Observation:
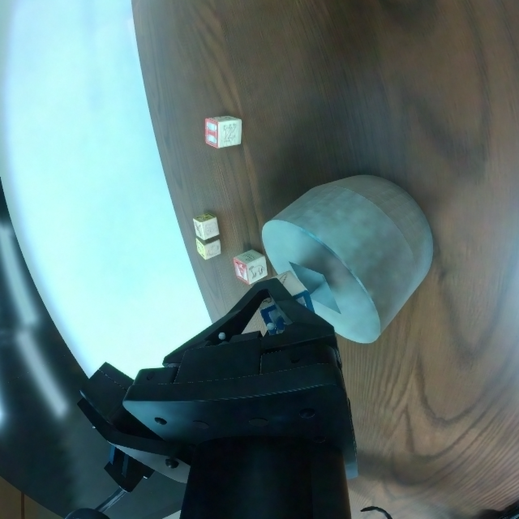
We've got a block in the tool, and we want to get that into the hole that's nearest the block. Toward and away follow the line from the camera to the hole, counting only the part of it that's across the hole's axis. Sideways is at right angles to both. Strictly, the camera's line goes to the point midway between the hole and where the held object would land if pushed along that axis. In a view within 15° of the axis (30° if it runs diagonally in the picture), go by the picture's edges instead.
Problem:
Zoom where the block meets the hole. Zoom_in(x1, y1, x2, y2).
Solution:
zoom_in(250, 250, 380, 380)
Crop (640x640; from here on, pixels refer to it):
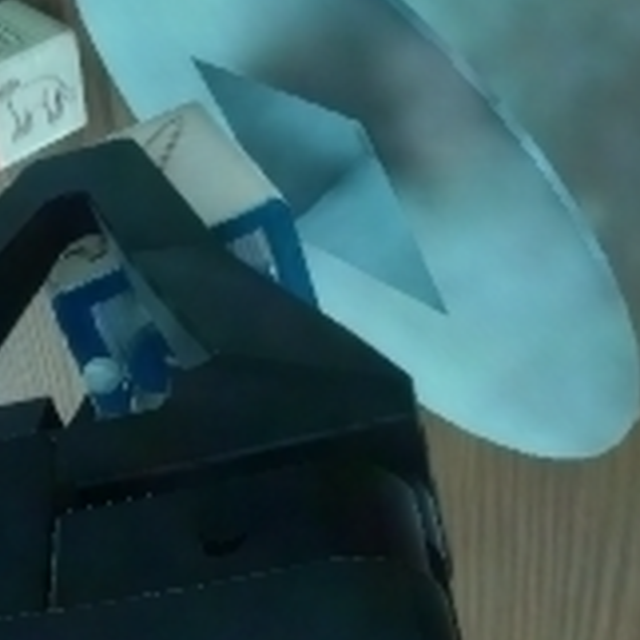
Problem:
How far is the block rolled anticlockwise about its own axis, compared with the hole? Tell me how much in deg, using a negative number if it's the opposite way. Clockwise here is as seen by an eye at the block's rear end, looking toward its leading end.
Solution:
1
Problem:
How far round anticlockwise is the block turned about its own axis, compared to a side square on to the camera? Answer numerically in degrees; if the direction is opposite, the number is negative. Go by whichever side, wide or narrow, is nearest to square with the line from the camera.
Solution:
-35
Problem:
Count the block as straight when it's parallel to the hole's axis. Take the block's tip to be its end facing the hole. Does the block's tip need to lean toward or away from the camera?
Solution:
It needs to lean away from the camera.
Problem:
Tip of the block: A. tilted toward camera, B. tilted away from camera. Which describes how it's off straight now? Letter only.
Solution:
A
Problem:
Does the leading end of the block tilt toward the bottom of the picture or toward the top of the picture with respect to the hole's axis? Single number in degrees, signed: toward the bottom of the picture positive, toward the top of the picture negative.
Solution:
18
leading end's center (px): (271, 232)
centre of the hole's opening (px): (319, 184)
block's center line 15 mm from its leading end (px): (166, 280)
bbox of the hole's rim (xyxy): [189, 55, 449, 317]
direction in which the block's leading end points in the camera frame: [0.92, -0.39, 0.07]
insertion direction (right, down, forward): [0.75, -0.62, 0.25]
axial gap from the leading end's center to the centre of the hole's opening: 9.5 mm
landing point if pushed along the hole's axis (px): (321, 185)
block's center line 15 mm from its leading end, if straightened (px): (188, 309)
